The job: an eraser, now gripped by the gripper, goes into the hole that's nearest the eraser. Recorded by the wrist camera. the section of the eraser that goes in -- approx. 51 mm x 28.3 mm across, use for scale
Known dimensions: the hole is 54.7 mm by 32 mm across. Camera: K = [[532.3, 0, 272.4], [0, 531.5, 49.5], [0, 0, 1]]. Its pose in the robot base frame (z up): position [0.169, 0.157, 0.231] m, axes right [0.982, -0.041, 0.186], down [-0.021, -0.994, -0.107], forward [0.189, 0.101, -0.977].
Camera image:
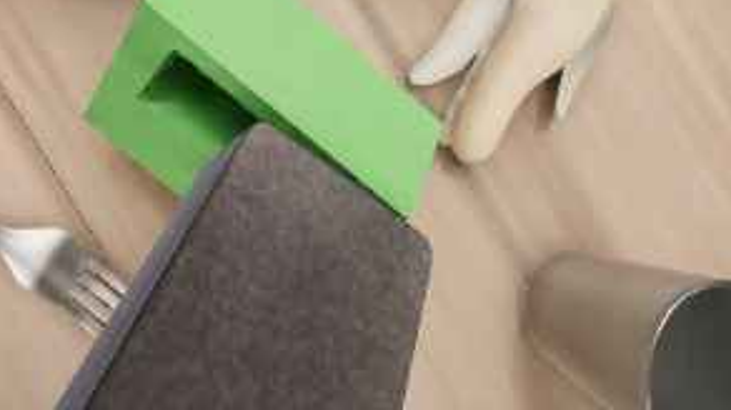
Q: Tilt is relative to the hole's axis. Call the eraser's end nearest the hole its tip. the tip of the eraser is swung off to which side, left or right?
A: left
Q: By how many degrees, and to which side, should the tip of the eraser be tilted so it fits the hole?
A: 4° to the right
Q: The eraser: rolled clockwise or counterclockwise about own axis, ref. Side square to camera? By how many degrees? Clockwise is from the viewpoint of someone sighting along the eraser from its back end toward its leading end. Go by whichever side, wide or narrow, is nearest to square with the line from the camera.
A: Clockwise, 23°
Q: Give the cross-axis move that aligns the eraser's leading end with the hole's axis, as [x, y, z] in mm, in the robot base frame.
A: [-21.2, 9.6, -12.5]
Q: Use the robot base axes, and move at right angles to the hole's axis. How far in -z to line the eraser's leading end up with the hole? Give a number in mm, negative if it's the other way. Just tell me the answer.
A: +12
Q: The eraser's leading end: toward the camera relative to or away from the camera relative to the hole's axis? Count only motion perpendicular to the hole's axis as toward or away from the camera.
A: Toward
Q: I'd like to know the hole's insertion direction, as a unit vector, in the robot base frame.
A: [0.58, 0.66, -0.48]
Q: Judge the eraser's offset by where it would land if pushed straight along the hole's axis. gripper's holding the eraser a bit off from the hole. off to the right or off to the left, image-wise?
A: to the right
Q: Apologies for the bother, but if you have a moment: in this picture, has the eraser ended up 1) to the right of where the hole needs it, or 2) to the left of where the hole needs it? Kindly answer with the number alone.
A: 1
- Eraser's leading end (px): [318, 195]
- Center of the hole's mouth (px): [233, 141]
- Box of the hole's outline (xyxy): [136, 46, 346, 219]
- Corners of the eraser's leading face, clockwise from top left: [216, 157], [267, 114], [434, 238], [360, 261]
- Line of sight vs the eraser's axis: 60°
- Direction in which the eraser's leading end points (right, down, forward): [0.39, -0.64, 0.66]
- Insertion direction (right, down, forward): [0.45, -0.61, 0.65]
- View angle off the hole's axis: 60°
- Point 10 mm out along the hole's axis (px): [213, 170]
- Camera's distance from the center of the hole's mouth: 14.2 cm
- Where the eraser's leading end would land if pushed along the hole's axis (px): [326, 179]
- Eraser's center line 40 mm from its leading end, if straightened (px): [235, 360]
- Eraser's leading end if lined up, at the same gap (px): [224, 155]
